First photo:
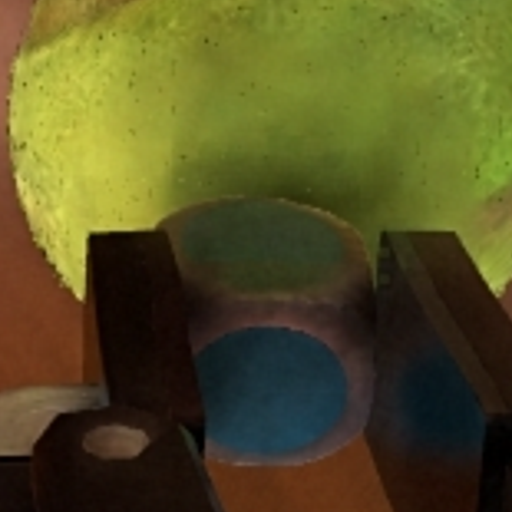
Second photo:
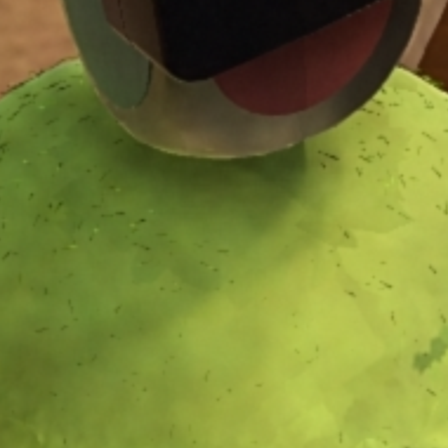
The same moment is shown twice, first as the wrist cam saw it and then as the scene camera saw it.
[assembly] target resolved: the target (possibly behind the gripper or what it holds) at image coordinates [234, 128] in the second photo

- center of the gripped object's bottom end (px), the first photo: (245, 274)
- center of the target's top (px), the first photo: (268, 252)
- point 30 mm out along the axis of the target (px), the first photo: (249, 423)
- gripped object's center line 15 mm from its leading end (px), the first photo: (266, 353)
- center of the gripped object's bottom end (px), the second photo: (235, 76)
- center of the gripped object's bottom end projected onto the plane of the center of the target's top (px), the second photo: (232, 150)
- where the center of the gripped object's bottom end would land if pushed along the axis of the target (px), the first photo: (250, 241)
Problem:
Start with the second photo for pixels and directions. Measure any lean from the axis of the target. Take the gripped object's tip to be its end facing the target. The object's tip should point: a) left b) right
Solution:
a
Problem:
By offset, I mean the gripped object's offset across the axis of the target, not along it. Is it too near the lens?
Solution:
Yes
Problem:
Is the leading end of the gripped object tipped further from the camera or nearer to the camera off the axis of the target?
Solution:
nearer
